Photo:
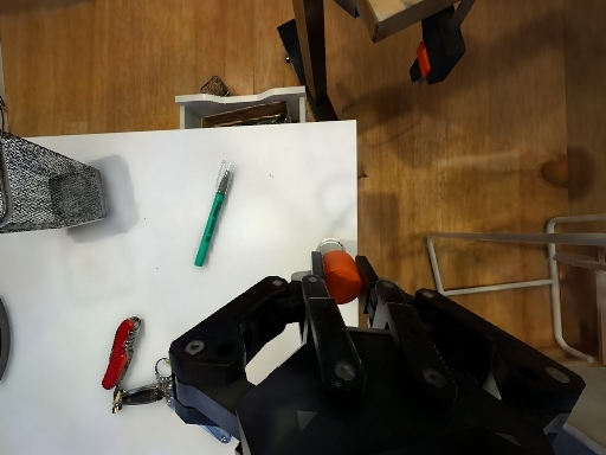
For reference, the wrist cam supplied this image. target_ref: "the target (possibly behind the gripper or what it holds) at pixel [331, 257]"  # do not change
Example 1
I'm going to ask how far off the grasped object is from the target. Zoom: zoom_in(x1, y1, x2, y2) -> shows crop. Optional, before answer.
zoom_in(260, 190, 380, 310)
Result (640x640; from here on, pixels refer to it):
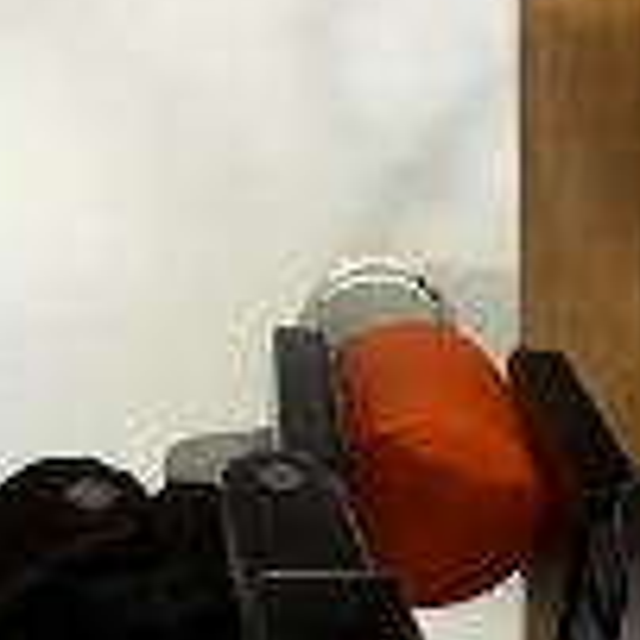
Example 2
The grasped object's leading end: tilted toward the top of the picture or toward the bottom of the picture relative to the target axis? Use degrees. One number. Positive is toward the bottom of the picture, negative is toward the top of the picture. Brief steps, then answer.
Leading end at (405, 412)
20 mm back along its center line: (423, 493)
If it were straight, that would be at (410, 437)
The difference has a component of 58.0 px toward the bottom of the picture
At about 8.29 px/mm, that's 58.0 / 8.29 = 7.0 mm
Its back end leans asin(7.0 / 20) = 20° that way, so its leading end points toward the top of the picture
=> -20
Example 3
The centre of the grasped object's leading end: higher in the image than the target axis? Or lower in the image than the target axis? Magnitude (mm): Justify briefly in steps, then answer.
Leading end at (405, 412), target at (378, 362)
Gap along the axis ≈ 11.1 mm
Pushed straight on, it lands at (402, 400)
Its miss has a component of 37.9 px toward the bottom of the picture
Scale that way ≈ 6.88 px/mm
Offset = 37.9 / 6.88 = 5.5 mm
=> lower, 5.5 mm
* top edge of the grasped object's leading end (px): (409, 320)
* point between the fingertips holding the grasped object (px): (405, 406)
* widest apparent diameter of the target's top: 168 px
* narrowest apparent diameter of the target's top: 161 px
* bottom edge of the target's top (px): (378, 445)
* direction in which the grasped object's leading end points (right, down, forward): [0.02, -0.33, 0.94]
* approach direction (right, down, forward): [0.11, 0.02, 0.99]
